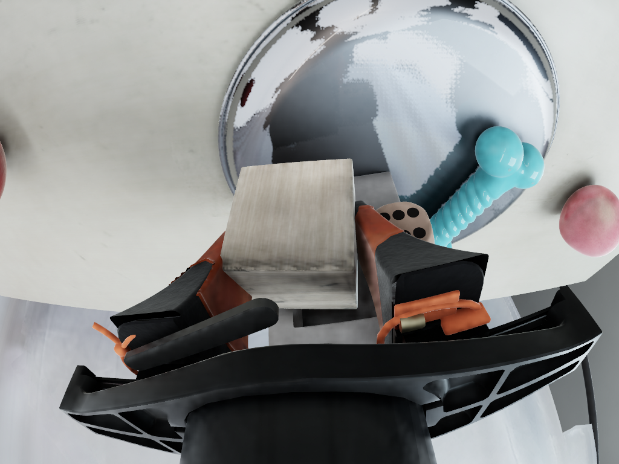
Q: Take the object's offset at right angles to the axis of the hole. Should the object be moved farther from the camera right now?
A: No
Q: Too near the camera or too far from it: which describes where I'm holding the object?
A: Too far from it.
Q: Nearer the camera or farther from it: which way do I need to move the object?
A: Nearer the camera.
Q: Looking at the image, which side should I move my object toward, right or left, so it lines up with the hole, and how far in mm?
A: Right, 13.6 mm
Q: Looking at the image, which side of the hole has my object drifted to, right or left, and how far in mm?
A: Left, 13.6 mm
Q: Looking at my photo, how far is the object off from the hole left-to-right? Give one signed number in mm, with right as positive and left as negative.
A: -13.6 mm
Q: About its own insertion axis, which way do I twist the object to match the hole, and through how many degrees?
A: Counterclockwise, through 8 degrees.
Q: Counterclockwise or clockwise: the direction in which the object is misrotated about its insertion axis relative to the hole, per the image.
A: clockwise
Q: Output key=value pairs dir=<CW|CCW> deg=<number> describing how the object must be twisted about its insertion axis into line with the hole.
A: dir=CCW deg=8
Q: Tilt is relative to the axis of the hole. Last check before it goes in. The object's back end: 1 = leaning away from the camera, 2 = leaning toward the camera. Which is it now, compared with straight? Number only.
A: 2
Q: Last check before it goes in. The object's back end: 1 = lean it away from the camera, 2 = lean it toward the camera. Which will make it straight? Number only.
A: 1
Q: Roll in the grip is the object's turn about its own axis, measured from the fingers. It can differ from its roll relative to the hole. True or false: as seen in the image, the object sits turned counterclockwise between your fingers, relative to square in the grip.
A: False
